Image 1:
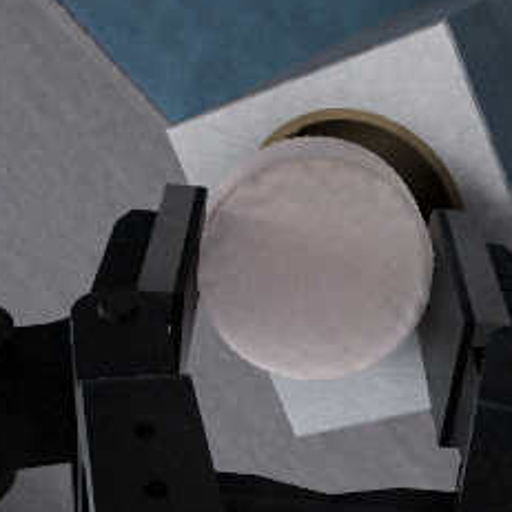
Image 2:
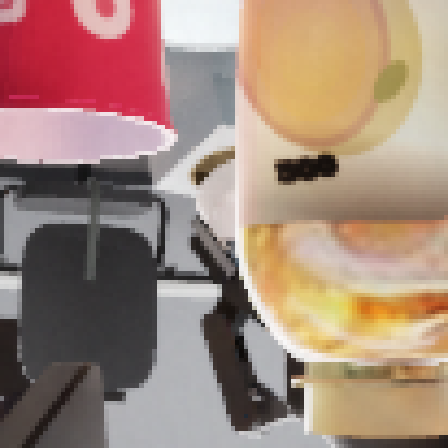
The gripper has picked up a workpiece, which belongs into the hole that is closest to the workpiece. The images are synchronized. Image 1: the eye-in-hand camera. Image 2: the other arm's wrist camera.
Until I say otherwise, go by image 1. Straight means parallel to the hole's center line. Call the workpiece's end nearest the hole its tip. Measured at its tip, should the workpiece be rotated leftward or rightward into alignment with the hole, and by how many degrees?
Rightward, 23°
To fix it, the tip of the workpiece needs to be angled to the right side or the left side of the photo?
It needs to be angled to the right side.
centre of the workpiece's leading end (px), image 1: (312, 242)
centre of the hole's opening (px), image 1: (348, 226)
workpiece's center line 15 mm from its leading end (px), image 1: (315, 270)
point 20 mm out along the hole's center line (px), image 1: (308, 262)
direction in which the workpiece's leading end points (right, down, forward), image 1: [-0.01, -0.27, 0.96]
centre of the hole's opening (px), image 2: (232, 170)
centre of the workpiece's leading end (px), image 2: (230, 188)
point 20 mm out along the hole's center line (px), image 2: (239, 204)
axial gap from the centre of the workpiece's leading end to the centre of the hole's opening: 9.2 mm
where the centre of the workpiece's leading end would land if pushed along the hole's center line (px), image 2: (226, 173)
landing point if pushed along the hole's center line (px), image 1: (330, 226)
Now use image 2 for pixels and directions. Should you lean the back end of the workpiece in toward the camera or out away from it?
away
